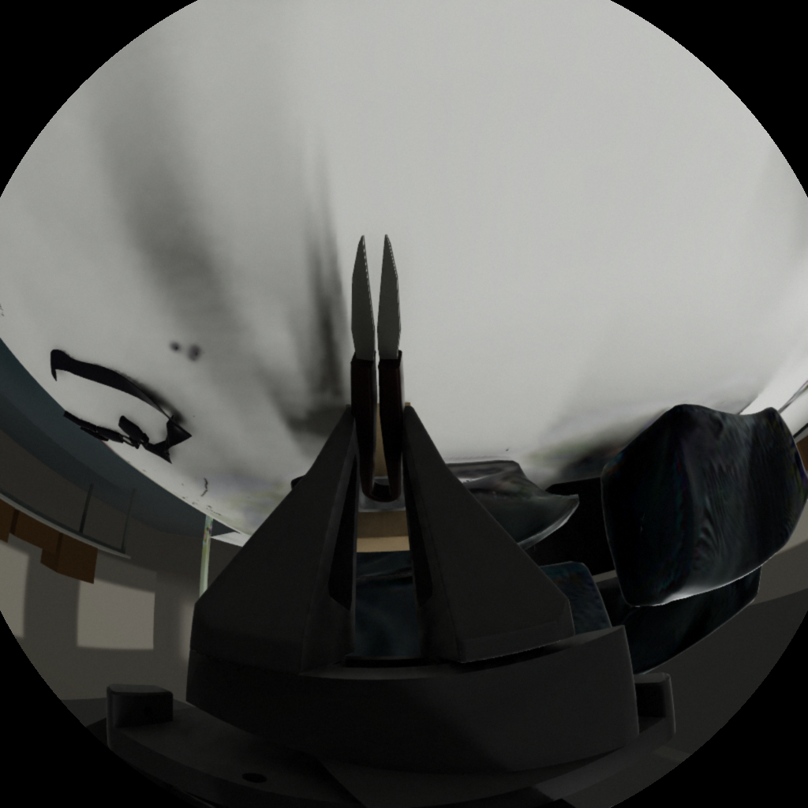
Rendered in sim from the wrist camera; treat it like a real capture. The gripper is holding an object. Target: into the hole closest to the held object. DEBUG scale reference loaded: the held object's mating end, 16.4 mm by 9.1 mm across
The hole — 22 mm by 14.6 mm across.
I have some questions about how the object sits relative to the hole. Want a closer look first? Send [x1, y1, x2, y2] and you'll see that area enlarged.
[290, 390, 460, 560]
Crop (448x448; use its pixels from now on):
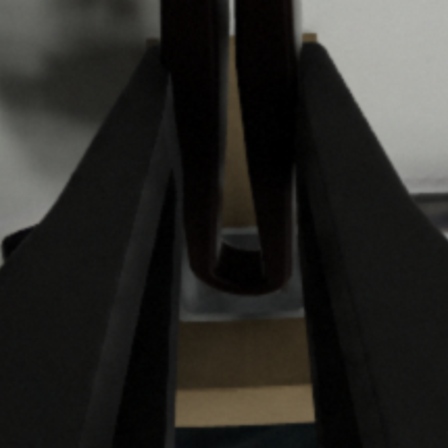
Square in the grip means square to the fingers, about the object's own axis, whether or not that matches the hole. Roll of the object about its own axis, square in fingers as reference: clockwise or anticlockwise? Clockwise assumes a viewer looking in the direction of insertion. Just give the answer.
Clockwise
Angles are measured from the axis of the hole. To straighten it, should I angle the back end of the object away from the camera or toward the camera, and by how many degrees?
Toward the camera, 10 degrees
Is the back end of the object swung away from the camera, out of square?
Yes
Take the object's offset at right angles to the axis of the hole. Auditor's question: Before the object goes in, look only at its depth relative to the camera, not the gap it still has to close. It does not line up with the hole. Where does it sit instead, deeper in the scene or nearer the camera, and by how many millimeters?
Nearer the camera, 2 mm
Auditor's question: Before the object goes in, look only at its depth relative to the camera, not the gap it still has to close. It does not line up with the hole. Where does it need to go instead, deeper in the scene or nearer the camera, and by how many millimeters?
Deeper in the scene, 2 mm
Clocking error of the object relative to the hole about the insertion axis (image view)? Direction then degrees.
CW 9 deg
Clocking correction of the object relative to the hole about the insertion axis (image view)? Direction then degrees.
CCW 9 deg
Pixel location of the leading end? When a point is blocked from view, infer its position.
[243, 278]
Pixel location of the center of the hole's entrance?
[243, 272]
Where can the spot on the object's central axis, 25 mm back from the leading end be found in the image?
[239, 193]
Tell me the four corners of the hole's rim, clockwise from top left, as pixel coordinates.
[179, 235], [304, 231], [309, 309], [180, 314]
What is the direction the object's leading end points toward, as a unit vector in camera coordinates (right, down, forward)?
[-0.03, 0.72, 0.69]
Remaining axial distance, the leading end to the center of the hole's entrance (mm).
4 mm
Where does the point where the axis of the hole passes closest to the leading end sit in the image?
[242, 265]
